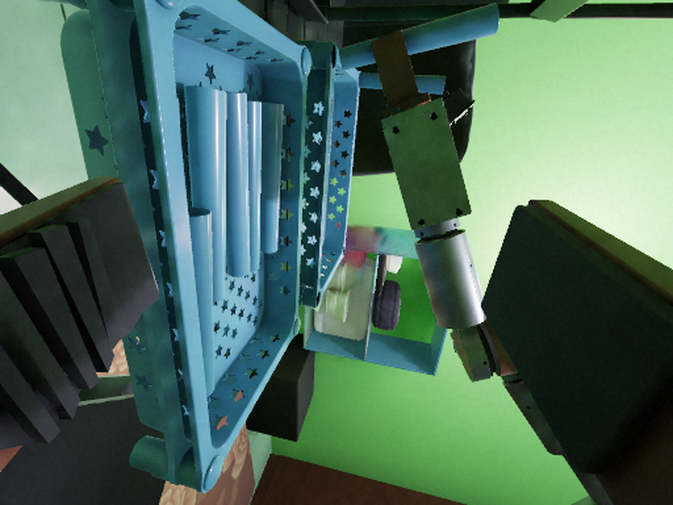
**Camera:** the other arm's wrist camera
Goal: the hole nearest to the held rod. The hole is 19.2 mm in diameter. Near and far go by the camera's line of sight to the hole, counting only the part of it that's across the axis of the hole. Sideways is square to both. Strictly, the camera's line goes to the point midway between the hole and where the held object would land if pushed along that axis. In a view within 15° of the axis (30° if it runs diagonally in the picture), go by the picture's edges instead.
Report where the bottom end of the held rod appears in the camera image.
(340, 60)
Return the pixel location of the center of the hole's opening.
(333, 56)
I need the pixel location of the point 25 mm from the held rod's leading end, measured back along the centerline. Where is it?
(367, 52)
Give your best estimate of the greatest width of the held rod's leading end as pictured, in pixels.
22
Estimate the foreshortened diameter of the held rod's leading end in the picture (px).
2
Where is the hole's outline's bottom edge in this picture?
(333, 68)
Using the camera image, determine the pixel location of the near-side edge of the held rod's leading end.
(339, 59)
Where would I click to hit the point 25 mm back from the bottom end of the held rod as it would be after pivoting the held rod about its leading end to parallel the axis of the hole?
(367, 61)
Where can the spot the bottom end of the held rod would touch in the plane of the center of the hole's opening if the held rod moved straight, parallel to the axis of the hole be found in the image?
(332, 59)
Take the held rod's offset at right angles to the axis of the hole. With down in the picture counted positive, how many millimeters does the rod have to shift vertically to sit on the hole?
-2.8 mm
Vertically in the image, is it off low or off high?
Low
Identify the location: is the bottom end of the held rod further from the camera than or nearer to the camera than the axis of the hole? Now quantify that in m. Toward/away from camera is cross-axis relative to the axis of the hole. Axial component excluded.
Hard to tell from this view: probably between 0.0140 m nearer and 0.0080 m further. I'd look again from closer, or from another side.
